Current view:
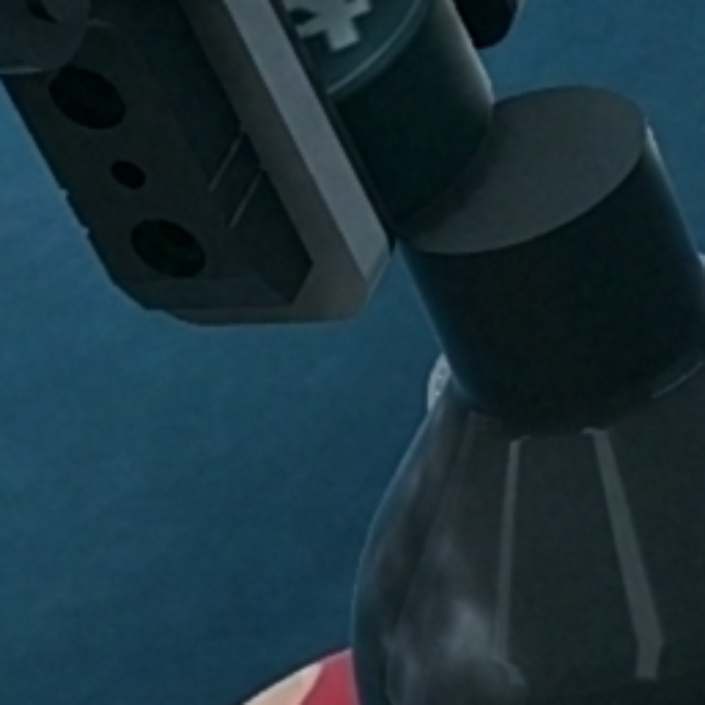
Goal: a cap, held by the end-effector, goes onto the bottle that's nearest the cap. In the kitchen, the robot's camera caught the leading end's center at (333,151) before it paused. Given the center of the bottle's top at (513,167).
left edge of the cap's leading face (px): (177,223)
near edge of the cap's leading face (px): (369,242)
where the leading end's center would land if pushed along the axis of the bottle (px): (346,182)
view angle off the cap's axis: 57°
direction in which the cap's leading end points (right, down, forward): [0.32, 0.77, 0.56]
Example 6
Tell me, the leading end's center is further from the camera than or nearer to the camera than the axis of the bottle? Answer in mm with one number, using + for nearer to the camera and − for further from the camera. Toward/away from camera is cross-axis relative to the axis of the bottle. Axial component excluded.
-9.2
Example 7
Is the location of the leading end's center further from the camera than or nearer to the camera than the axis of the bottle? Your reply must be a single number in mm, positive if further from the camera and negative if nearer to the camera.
9.2
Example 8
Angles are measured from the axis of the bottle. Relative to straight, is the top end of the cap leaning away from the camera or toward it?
It leans 4 degrees toward the camera.
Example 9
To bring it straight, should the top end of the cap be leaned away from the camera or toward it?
Lean it 4 degrees away from the camera.
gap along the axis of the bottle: 3.3 mm
